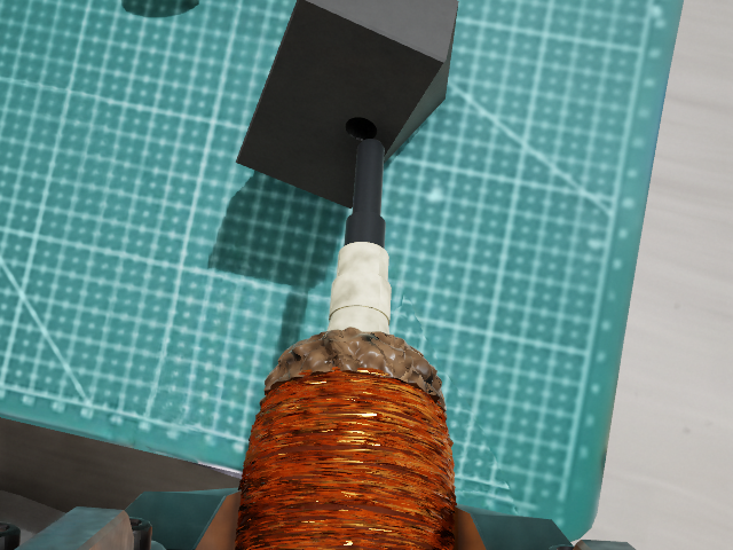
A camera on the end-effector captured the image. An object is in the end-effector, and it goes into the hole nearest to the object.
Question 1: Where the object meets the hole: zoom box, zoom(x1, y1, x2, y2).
zoom(290, 80, 450, 240)
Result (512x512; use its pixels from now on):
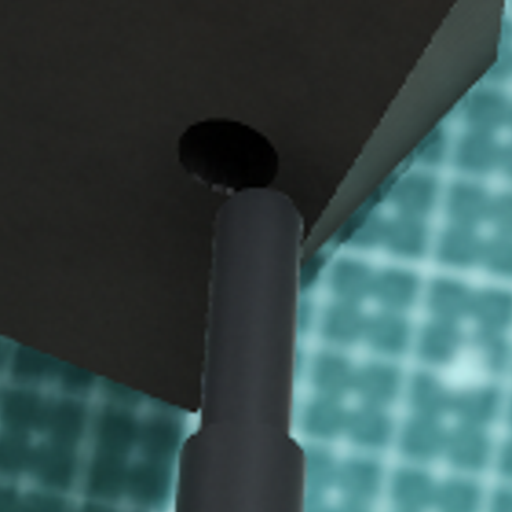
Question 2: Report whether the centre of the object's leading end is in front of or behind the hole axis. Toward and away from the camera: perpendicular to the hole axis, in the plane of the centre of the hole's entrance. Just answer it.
Behind
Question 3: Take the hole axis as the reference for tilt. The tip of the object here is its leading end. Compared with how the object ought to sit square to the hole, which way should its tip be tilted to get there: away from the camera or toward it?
Toward it
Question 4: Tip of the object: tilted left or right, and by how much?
Left by 8°
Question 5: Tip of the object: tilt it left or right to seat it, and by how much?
Right by 8°
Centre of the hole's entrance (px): (228, 157)
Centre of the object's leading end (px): (259, 212)
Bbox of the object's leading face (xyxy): [216, 181, 302, 241]
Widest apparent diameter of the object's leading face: 87 px
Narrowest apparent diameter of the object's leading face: 60 px
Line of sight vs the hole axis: 47°
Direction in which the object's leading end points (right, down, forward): [0.05, -0.83, 0.56]
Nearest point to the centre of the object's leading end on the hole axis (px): (221, 181)
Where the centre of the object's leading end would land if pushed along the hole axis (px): (265, 188)
